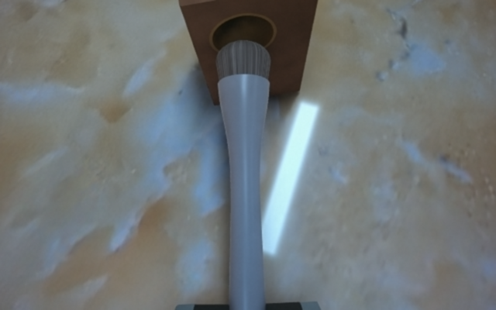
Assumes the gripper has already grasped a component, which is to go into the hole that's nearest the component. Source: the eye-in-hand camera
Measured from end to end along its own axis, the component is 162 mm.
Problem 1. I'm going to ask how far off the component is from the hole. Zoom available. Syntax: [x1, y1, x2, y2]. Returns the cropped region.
[100, 0, 370, 270]
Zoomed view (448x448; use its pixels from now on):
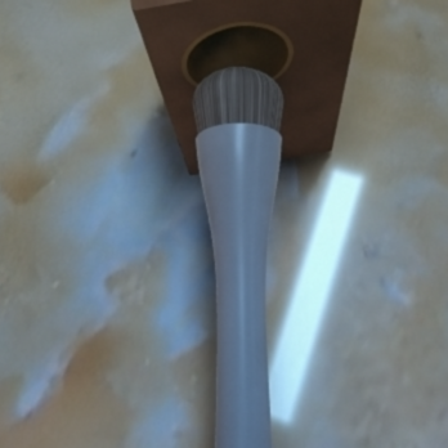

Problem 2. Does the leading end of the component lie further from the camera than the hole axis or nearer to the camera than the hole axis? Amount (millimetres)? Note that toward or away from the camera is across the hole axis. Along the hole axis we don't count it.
further, 2.4 mm

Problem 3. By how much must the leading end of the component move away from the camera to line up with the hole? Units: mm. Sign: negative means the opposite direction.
-2.4

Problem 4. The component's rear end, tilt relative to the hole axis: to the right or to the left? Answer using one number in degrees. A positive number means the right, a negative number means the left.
-9.3

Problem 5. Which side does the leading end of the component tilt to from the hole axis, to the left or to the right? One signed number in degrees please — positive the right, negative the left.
9.3

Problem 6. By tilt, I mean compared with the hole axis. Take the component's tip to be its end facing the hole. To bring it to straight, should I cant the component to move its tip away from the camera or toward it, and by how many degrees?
Tip away from the camera, 9.7°

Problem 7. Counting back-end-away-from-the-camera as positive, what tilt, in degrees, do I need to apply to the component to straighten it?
-9.7 degrees
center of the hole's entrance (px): [237, 61]
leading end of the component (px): [237, 73]
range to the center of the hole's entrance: 9.7 cm
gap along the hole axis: 0.7 mm
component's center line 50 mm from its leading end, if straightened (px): [288, 332]
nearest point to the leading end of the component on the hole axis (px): [238, 64]
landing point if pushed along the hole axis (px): [237, 70]
